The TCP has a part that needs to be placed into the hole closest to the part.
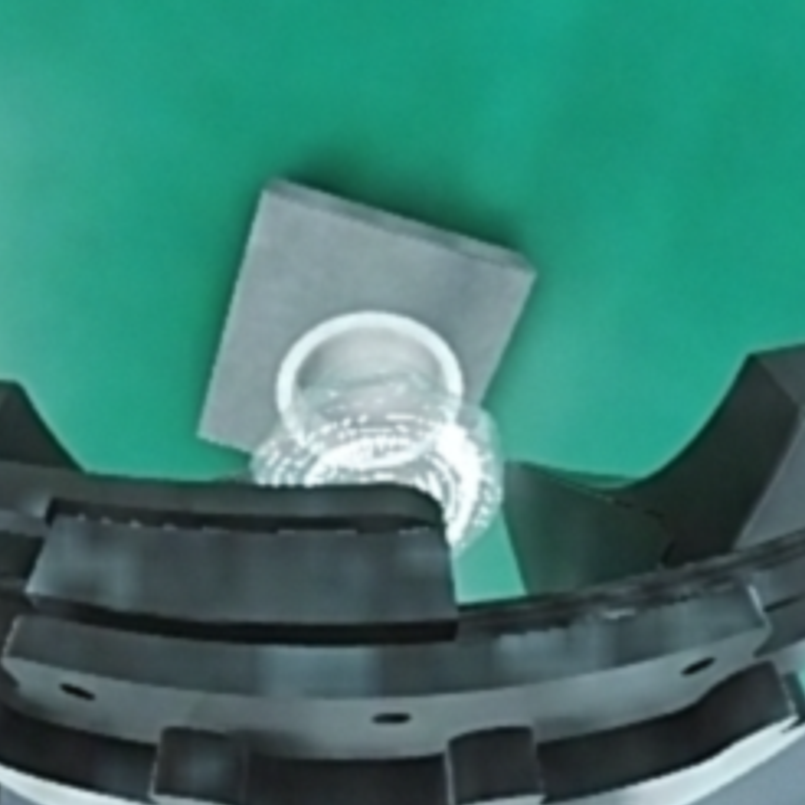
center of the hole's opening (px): (369, 396)
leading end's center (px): (374, 413)
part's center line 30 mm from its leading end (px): (379, 473)
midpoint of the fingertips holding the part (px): (375, 478)
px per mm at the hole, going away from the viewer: 2.7
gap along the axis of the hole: 6 mm
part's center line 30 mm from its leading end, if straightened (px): (379, 473)
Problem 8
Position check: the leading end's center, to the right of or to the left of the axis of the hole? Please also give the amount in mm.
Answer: right, 1 mm
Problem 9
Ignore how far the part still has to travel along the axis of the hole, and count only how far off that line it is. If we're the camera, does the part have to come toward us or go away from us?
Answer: toward us
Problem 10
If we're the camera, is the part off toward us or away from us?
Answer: away from us
